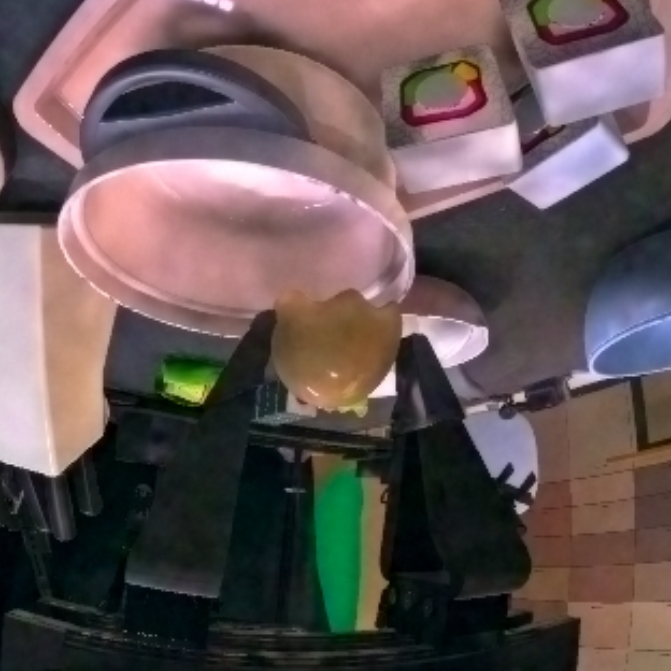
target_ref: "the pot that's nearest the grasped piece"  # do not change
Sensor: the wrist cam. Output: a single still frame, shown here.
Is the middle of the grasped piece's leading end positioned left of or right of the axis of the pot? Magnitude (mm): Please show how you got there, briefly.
Leading end at (335, 301), pot at (231, 277)
Gap along the axis ≈ 6.5 mm
Pushed straight in, it lands at (336, 282)
Its miss has a component of 105.3 px right
Scale that way ≈ 3.14 px/mm
Offset = 105.3 / 3.14 = 33.5 mm
Final answer: 33.5 mm right

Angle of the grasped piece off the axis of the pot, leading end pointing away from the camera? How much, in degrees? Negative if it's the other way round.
-4

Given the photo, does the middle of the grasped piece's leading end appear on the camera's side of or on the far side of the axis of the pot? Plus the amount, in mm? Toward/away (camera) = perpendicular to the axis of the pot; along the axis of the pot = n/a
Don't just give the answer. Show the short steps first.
Leading end at (335, 301), pot at (231, 277)
Gap along the axis ≈ 6.5 mm
Pushed straight in, it lands at (336, 282)
Its miss has a component of 4.6 px towards the camera
Scale that way ≈ 1.4 px/mm
Offset = 4.6 / 1.4 = 3.3 mm
Final answer: 3.3 mm to the camera's side

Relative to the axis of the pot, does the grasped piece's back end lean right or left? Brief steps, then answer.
Leading end at (335, 301)
30 mm back along its center line: (318, 396)
If it were straight, that would be at (331, 396)
The difference has a component of 11.9 px left
At about 3.43 px/mm, that's 11.9 / 3.43 = 3.5 mm
Its back end leans asin(3.5 / 30) = 7° that way, so its leading end points right
Final answer: left
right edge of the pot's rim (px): (403, 293)
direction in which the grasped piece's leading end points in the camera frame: [0.20, -0.88, 0.42]
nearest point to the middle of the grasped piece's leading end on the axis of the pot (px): (228, 296)
